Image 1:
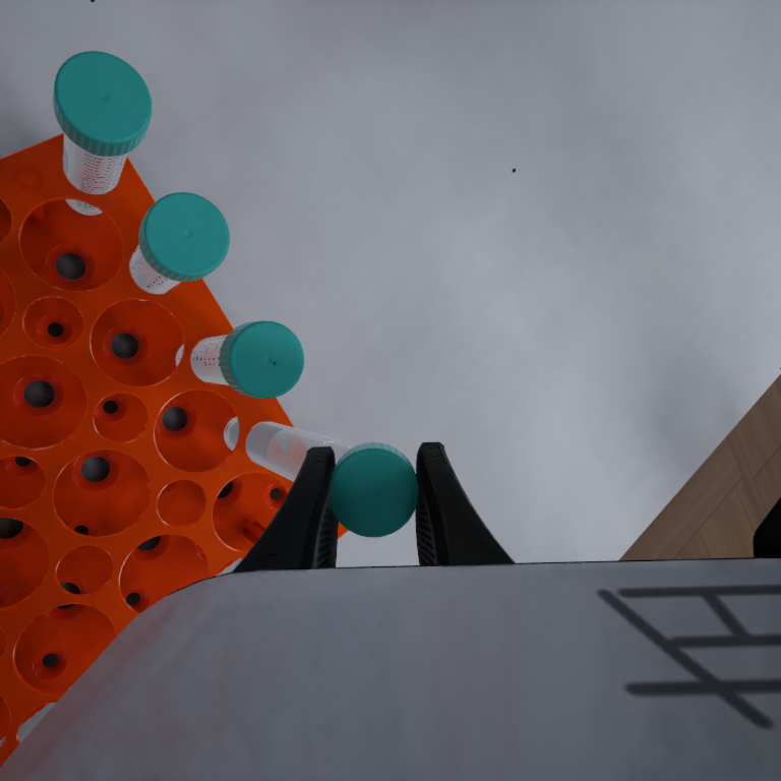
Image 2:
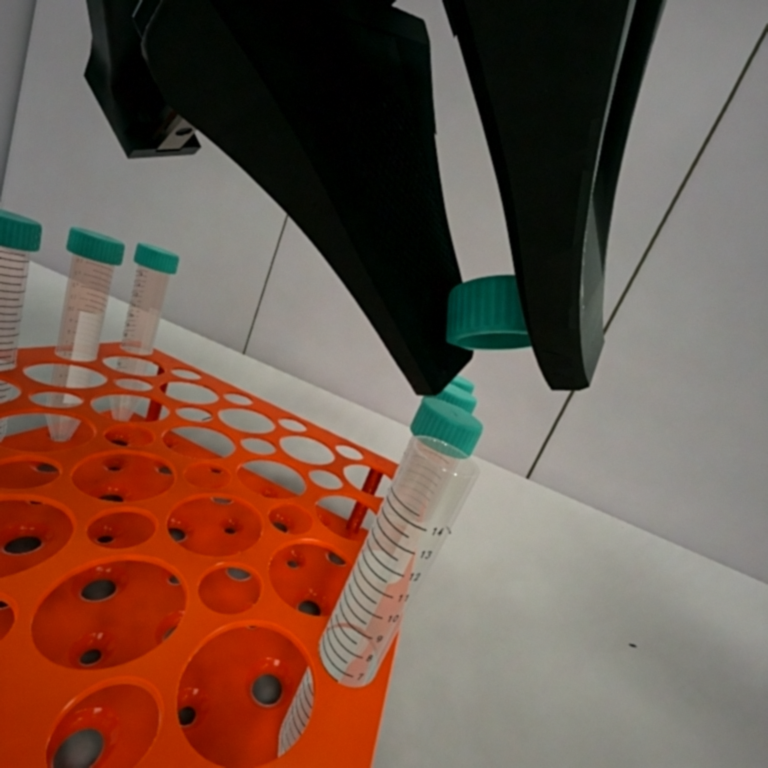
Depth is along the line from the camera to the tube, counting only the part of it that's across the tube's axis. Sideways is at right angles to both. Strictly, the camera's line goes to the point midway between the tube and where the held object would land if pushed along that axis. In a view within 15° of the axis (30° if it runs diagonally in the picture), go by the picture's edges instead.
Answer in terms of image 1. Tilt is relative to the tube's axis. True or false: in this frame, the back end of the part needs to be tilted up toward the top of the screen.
True
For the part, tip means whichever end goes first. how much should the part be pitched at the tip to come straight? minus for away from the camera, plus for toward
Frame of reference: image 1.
+25°
